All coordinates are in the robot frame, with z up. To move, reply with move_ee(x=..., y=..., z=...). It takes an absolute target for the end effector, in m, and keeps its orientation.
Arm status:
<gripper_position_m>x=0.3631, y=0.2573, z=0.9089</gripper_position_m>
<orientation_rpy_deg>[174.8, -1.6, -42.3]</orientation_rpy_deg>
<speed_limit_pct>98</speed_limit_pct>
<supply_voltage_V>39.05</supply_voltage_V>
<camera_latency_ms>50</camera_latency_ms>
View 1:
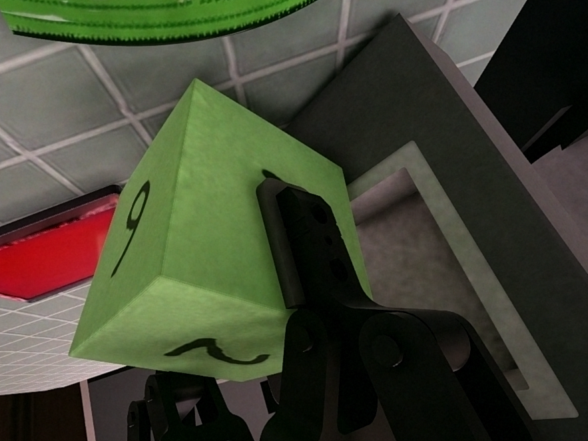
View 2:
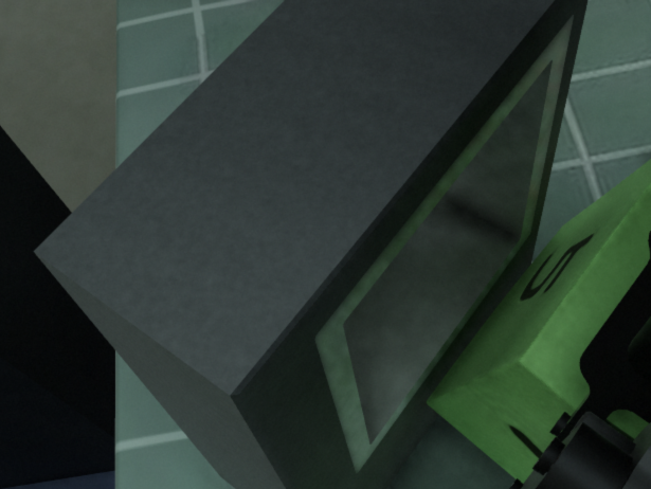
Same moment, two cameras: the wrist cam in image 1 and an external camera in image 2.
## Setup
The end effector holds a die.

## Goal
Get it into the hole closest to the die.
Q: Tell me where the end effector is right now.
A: x=0.3631, y=0.2573, z=0.9089

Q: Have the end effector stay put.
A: move_ee(x=0.3631, y=0.2573, z=0.9089)

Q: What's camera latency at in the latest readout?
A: 50 ms
